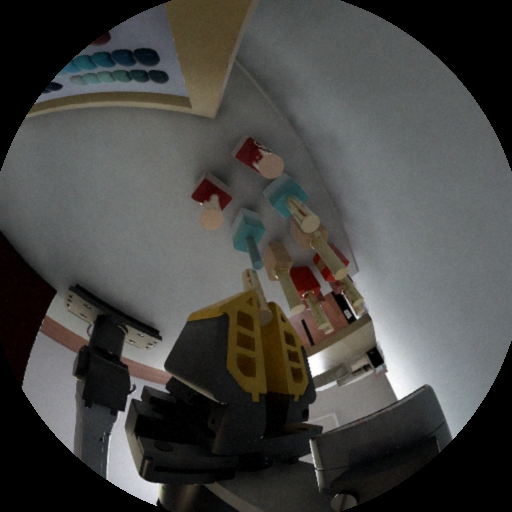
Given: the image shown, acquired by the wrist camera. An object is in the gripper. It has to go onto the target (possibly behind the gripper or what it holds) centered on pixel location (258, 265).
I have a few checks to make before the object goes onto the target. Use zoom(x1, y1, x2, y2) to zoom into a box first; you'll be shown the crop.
zoom(200, 240, 300, 340)
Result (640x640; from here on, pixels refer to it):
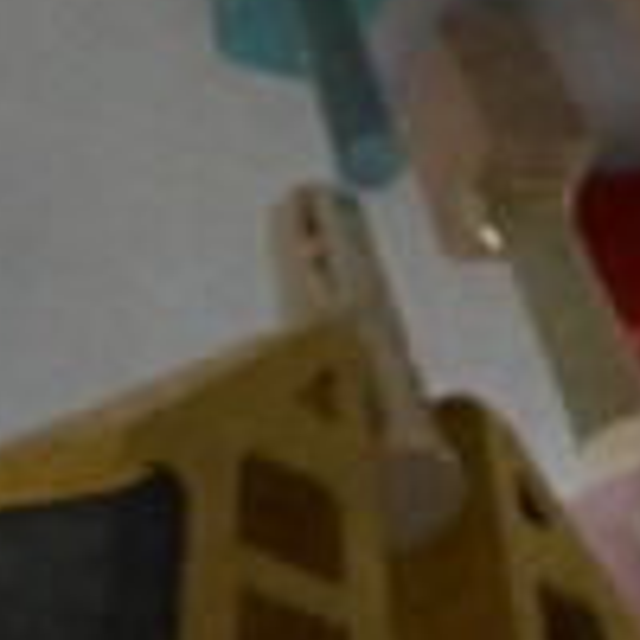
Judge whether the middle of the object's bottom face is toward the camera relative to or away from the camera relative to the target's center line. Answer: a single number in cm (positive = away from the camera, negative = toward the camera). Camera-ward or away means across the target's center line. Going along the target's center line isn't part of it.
0.20
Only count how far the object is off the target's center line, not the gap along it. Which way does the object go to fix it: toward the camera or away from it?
Toward the camera, 2.0 mm.
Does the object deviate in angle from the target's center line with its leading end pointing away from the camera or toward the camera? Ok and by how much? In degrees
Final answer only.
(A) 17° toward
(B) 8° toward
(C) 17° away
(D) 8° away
D
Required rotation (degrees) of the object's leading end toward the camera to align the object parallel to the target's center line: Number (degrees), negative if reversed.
8
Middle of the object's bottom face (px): [314, 225]
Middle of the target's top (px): [372, 163]
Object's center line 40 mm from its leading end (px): [378, 466]
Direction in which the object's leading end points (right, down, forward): [-0.18, -0.49, 0.85]
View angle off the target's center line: 43°
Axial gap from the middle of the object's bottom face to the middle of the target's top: 0.56 cm
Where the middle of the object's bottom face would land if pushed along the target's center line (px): [307, 194]
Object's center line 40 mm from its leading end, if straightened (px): [387, 500]
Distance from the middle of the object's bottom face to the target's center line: 0.90 cm
